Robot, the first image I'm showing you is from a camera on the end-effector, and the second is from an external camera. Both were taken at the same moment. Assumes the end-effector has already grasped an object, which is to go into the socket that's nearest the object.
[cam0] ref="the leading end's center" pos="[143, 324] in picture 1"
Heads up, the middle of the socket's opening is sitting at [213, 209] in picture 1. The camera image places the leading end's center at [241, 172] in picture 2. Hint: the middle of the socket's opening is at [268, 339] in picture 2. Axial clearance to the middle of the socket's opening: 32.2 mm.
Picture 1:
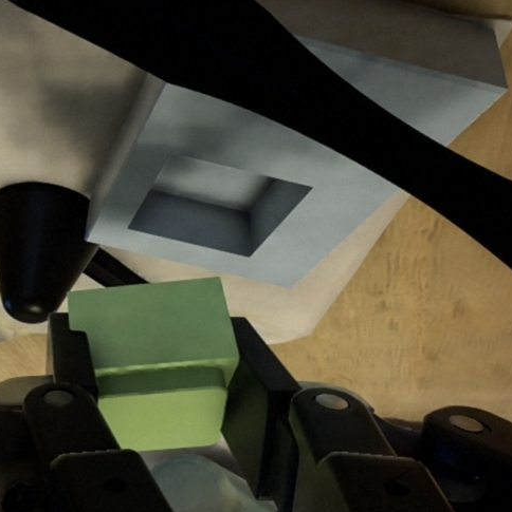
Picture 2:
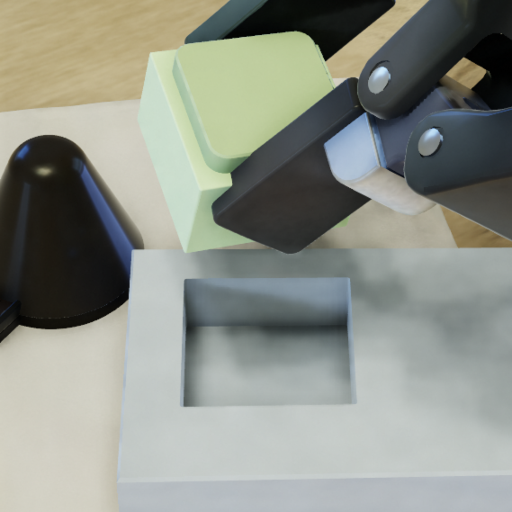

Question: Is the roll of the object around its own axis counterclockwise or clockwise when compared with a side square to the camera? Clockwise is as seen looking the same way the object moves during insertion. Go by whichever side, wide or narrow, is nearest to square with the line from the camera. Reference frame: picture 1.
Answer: clockwise
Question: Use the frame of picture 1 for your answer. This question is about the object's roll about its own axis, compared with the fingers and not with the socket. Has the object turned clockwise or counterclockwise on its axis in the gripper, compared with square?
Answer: counterclockwise
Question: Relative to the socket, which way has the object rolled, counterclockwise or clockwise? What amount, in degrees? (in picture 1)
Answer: counterclockwise, 18 degrees
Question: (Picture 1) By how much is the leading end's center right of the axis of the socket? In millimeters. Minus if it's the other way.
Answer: -14.4
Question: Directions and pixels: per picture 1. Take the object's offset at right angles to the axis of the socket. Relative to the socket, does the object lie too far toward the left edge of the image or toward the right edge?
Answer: It lies too far toward the left edge.
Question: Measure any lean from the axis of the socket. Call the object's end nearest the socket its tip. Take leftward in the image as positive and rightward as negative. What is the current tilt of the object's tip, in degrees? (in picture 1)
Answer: 12°
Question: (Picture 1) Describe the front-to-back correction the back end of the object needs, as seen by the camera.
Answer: Leaning away from the camera
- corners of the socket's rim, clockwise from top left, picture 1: [171, 152], [313, 187], [249, 257], [126, 228]
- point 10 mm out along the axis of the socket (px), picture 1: [212, 244]
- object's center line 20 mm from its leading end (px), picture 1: [156, 406]
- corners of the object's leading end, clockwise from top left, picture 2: [136, 118], [294, 97], [347, 226], [184, 254]
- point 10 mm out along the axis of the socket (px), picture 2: [268, 304]
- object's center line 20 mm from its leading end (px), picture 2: [259, 105]
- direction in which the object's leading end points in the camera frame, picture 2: [-0.25, 0.60, 0.76]
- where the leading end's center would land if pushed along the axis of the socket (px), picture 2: [242, 289]
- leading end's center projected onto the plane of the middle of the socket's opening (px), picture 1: [153, 207]
